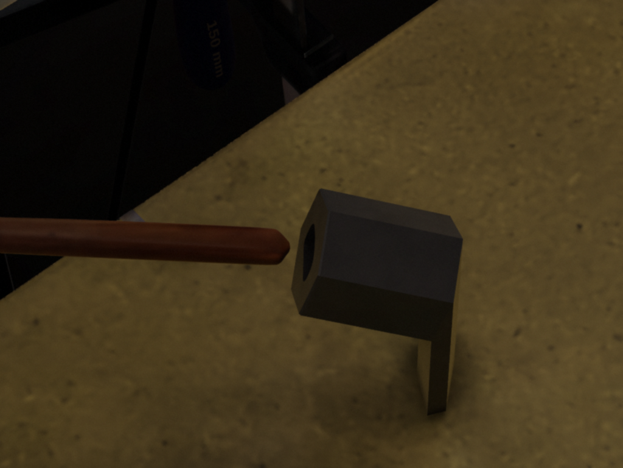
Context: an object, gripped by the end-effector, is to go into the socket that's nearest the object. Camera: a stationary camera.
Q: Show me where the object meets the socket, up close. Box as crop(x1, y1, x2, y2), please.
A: crop(130, 140, 360, 370)
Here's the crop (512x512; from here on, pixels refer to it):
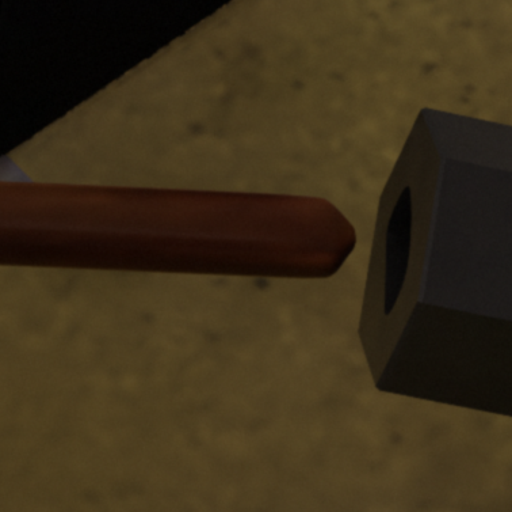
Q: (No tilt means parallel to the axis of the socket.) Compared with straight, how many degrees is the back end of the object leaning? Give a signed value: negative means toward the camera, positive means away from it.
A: -3°
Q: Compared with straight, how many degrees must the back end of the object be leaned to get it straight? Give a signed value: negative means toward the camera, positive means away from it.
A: +3°
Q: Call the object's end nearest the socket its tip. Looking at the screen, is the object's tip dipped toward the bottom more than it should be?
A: No
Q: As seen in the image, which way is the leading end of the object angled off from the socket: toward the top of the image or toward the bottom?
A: top
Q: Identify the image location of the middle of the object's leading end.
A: (354, 238)
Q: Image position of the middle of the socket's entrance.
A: (398, 247)
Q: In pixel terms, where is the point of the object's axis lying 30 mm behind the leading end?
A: (127, 228)
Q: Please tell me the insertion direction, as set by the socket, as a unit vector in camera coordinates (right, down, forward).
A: [0.96, 0.20, 0.21]
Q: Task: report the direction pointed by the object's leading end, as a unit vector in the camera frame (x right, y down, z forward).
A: [0.96, 0.05, 0.26]
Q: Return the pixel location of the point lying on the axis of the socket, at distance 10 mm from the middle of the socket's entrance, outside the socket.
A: (324, 232)
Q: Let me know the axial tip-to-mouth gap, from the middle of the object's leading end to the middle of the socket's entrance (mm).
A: 6 mm
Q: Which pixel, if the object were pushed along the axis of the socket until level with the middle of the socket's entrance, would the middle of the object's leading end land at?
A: (398, 247)
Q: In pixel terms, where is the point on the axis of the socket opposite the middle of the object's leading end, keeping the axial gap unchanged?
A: (354, 238)
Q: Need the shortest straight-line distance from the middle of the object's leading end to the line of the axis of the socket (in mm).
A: 0 mm
